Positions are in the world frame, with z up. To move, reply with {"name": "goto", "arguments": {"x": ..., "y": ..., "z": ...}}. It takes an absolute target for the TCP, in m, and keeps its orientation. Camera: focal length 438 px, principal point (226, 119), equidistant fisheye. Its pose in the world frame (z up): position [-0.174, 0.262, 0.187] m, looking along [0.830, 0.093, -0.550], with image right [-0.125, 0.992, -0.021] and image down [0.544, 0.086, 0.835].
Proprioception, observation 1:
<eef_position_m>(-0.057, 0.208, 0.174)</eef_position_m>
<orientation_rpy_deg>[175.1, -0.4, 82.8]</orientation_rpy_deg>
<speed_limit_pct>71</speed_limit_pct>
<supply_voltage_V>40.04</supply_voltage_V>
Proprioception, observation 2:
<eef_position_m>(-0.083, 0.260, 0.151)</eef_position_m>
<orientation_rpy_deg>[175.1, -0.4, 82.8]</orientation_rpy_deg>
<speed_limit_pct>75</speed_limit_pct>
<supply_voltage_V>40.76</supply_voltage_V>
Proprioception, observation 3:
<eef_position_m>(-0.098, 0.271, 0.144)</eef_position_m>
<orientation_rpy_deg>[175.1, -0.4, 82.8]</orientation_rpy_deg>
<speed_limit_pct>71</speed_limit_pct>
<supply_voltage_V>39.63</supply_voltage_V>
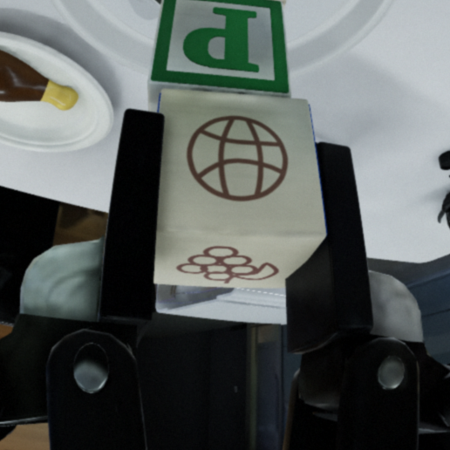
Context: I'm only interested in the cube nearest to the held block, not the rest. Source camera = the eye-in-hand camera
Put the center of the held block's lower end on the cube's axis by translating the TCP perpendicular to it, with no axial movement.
{"name": "goto", "arguments": {"x": -0.096, "y": 0.268, "z": 0.144}}

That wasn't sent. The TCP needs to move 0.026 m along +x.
{"name": "goto", "arguments": {"x": -0.072, "y": 0.271, "z": 0.144}}

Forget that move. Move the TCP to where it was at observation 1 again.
{"name": "goto", "arguments": {"x": -0.057, "y": 0.208, "z": 0.174}}
